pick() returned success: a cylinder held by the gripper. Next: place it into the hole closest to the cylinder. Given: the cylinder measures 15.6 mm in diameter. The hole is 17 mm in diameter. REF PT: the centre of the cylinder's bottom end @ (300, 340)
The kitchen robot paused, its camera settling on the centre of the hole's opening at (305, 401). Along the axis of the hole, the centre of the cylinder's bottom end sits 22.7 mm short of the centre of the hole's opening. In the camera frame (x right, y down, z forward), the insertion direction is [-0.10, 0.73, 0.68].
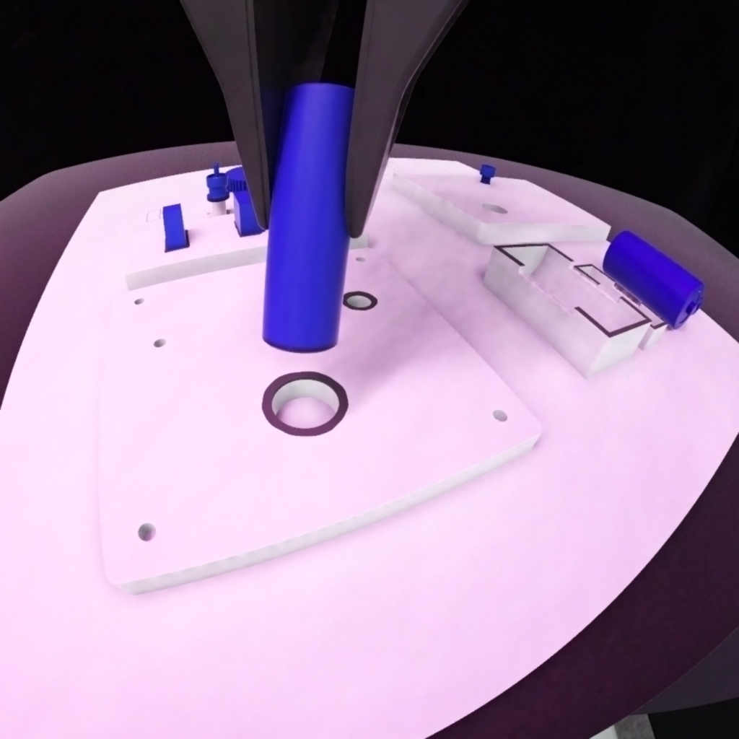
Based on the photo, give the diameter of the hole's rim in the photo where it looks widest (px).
68
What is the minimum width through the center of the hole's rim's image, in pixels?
51
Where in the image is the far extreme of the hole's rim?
(304, 377)
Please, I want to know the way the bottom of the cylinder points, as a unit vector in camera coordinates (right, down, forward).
[-0.13, 0.91, 0.39]
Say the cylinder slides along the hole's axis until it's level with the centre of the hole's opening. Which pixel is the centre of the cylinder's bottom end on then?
(302, 412)
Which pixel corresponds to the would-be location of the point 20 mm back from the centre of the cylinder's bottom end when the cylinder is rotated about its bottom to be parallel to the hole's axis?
(298, 250)
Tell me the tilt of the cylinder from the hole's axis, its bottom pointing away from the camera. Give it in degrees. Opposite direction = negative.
-20
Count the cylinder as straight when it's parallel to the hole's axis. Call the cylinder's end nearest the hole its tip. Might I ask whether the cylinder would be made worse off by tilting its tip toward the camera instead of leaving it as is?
Yes
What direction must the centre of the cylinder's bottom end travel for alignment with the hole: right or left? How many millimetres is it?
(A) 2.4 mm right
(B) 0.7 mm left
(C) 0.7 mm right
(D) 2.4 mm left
C
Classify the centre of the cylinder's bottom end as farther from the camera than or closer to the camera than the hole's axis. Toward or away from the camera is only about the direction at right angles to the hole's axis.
closer
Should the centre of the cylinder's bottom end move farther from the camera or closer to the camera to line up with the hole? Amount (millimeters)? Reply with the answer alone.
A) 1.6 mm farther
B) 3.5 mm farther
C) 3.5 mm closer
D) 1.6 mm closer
B
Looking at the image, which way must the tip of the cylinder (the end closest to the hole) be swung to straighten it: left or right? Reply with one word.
right
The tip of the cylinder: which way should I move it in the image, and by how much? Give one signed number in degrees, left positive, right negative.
-5°
